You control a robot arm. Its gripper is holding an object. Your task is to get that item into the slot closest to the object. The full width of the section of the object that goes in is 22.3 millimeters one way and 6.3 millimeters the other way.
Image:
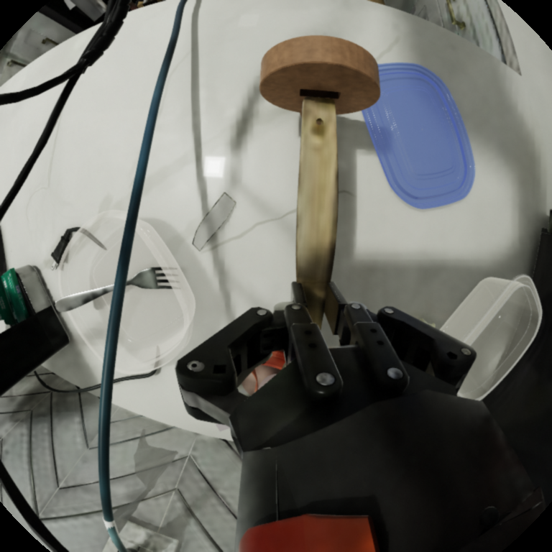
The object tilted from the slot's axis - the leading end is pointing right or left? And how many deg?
right, 1°
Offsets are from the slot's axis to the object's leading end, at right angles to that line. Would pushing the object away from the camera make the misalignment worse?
Yes
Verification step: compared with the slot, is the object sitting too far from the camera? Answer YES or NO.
YES
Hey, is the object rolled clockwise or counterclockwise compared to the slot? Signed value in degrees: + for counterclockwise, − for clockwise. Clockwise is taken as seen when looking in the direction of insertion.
-5
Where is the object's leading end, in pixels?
[319, 98]
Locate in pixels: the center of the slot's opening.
[319, 93]
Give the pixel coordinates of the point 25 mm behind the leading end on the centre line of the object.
[317, 130]
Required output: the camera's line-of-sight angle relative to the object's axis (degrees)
63°
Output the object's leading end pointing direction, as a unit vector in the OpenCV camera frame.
[0.06, -0.97, -0.25]
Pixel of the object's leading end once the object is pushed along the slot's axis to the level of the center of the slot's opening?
[319, 96]
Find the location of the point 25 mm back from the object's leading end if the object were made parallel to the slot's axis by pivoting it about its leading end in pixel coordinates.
[318, 130]
